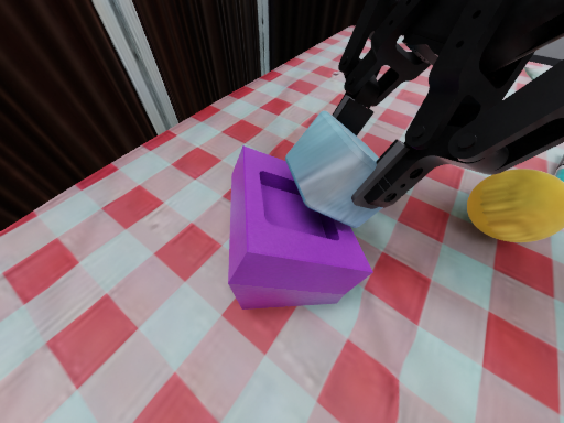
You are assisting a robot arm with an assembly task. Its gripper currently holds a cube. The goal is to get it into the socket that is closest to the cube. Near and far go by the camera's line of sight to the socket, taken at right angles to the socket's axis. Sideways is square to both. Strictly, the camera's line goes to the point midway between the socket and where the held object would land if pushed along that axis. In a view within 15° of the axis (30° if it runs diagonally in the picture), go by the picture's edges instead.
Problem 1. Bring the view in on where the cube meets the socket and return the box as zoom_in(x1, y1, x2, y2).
zoom_in(190, 100, 380, 290)
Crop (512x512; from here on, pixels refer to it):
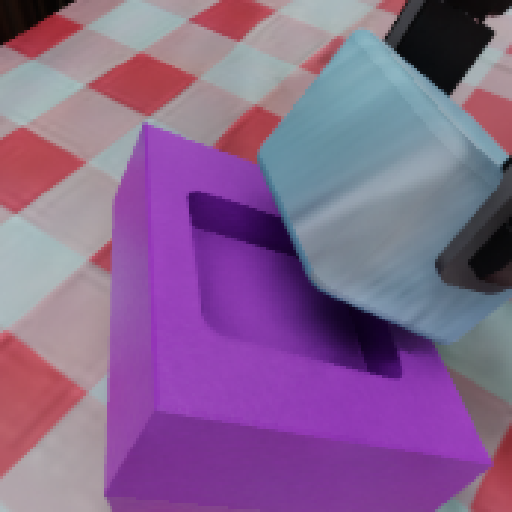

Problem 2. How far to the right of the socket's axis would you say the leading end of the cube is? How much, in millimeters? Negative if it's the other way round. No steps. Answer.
7.4

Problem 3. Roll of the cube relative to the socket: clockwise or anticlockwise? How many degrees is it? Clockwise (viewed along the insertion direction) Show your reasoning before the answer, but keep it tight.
Across its leading end, its midline runs from x=319, y=190 to x=391, y=328
Matched to the socket, that would run from x=326, y=195 to x=383, y=324
So it's rolled about 6° anticlockwise
Answer: 6° anticlockwise

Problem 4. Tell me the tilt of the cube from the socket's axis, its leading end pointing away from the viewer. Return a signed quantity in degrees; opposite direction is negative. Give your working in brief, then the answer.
If it were straight, the cube would be seen about 64° from end-on
It's seen about 72° from end-on
Its rear end leans 72 - 64 = 8° away from the viewer, so its leading end points toward the viewer
Answer: -8

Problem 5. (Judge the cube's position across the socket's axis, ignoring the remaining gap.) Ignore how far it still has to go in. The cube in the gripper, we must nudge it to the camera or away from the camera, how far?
To the camera, 11.5 mm.

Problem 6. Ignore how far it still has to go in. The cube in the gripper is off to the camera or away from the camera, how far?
Away from the camera, 11.5 mm.

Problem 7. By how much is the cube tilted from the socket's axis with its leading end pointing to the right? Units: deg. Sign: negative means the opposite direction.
-9
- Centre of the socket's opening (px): x=295, y=279
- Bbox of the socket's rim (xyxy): [186, 185, 417, 384]
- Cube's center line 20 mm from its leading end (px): x=408, y=195
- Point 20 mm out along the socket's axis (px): x=338, y=217
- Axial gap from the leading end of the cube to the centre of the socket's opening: 9.2 mm
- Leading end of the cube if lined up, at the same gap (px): x=314, y=252
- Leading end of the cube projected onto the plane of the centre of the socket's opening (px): x=332, y=277
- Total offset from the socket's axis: 13.7 mm
